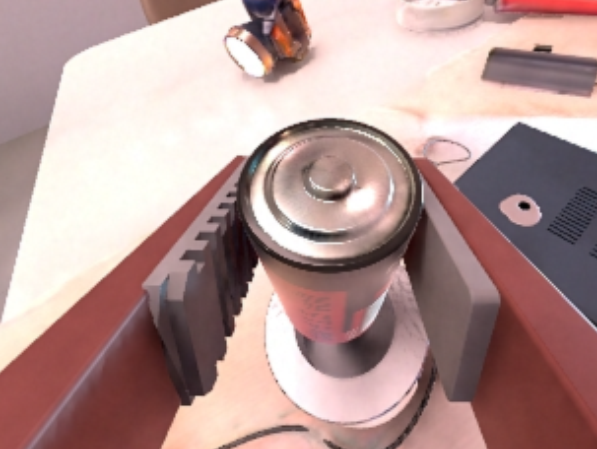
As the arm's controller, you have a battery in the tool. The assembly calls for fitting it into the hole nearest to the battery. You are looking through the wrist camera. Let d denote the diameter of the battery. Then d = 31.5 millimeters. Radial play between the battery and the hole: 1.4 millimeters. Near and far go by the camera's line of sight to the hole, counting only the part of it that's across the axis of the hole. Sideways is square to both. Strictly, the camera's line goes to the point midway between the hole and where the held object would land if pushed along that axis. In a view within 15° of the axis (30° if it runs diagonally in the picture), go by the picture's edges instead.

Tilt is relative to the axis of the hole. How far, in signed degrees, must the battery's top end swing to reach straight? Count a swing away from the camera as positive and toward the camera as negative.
+7°
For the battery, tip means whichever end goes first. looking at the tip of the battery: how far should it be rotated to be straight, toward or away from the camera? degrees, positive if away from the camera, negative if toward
-7°
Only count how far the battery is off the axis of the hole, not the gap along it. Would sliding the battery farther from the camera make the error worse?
Yes
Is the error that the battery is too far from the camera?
Yes
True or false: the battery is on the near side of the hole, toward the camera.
False
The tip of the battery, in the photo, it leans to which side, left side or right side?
left
